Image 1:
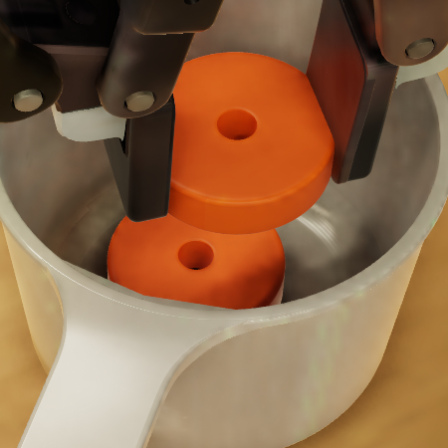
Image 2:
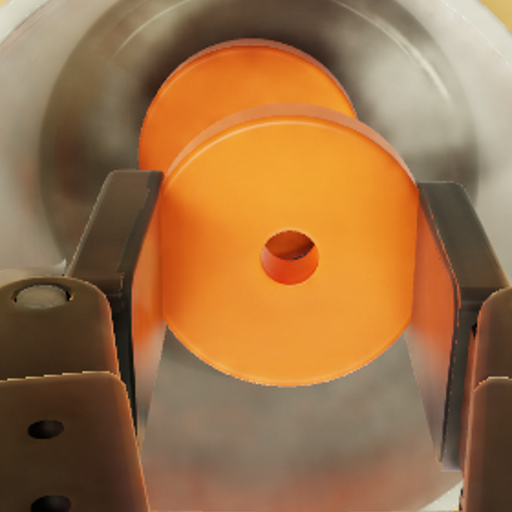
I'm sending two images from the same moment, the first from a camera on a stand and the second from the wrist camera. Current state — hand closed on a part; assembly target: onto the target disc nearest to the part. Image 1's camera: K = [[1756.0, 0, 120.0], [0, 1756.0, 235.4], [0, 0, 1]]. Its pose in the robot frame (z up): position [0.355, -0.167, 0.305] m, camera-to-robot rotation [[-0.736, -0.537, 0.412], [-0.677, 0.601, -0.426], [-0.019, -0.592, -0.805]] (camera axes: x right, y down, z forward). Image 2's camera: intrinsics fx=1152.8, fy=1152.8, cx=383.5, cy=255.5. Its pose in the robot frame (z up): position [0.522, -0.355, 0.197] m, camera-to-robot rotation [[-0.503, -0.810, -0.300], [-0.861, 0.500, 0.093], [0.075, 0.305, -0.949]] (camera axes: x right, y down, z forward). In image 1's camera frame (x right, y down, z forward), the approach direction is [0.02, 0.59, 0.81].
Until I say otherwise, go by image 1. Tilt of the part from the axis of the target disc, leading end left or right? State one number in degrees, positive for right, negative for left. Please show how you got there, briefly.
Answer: Leading end at (234, 158)
10 mm back along its center line: (237, 124)
If it were straight, that would be at (236, 123)
The difference has a component of 0.5 px right
At about 5.46 px/mm, that's 0.5 / 5.46 = 0.1 mm
Its rear end leans asin(0.1 / 10) = 1° that way, so its leading end points left
=> -1
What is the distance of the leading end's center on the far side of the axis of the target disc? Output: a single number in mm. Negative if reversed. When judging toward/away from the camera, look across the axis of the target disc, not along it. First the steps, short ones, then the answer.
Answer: Image 1: leading end at (234, 158), target disc at (196, 256)
Image 2: leading end at (289, 234), target disc at (252, 160)
Let g be the gap along the axis, d the offset away from image 1's camera, and s the offset to the right in image 1
s ≈ 6.7 mm
In image 1 it looks 18.8 mm out along the axis: 0.58 g + 0.81 d - 0.01 s = 18.8
In image 2 it looks 9.1 mm out along the axis: 0.23 g - 0.96 d + 0.18 s = 9.1
Solving: g = 33.0 mm, d = -0.3 mm
=> -0.3
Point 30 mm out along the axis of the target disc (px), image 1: (198, 164)
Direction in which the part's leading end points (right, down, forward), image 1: [0.01, 0.59, 0.81]
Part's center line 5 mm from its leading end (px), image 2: (289, 245)
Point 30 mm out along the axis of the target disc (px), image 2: (244, 209)
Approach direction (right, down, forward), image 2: [-0.07, -0.31, 0.95]
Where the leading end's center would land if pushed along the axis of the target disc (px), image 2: (290, 176)
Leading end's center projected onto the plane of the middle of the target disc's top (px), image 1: (229, 260)
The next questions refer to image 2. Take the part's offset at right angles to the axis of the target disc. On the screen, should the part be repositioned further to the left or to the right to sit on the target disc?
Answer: It should be repositioned further to the left.
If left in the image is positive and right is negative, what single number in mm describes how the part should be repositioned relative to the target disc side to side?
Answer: +6.1 mm
